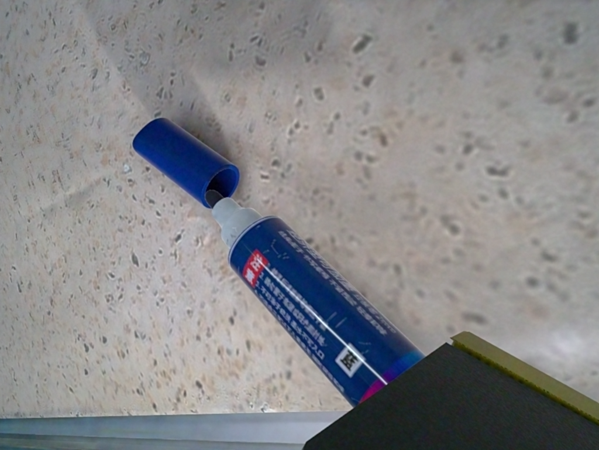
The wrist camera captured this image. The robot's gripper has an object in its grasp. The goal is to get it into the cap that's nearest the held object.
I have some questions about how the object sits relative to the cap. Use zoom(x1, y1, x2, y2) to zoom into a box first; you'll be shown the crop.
zoom(100, 80, 320, 300)
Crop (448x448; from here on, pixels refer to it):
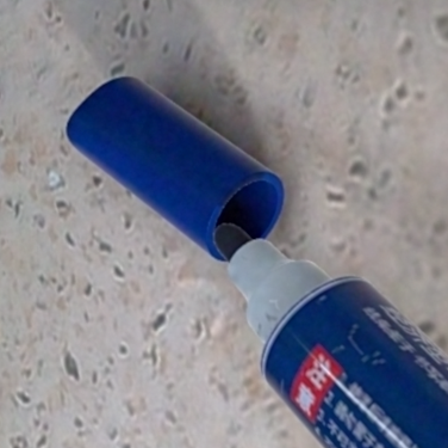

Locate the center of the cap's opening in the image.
[247, 217]

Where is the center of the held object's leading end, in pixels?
[219, 228]

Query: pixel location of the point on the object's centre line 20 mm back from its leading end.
[302, 315]

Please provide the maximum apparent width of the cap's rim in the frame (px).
83

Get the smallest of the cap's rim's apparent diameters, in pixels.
48

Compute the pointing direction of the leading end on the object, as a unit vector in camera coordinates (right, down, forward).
[-0.63, -0.60, 0.50]

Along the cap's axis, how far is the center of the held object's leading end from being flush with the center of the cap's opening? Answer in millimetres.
3.8 mm

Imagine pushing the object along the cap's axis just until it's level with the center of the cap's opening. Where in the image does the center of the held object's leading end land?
[201, 215]

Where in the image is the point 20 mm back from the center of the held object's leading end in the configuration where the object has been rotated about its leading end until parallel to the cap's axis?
[319, 305]

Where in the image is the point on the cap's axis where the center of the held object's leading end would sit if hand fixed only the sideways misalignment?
[264, 230]

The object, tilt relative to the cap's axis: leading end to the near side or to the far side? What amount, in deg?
5° to the far side

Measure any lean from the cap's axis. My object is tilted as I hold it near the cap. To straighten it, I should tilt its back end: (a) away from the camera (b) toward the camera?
a

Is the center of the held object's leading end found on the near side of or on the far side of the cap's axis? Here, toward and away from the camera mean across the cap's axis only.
near side

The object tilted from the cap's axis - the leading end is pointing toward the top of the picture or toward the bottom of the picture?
up

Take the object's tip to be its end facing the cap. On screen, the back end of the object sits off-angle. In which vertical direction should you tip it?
Up
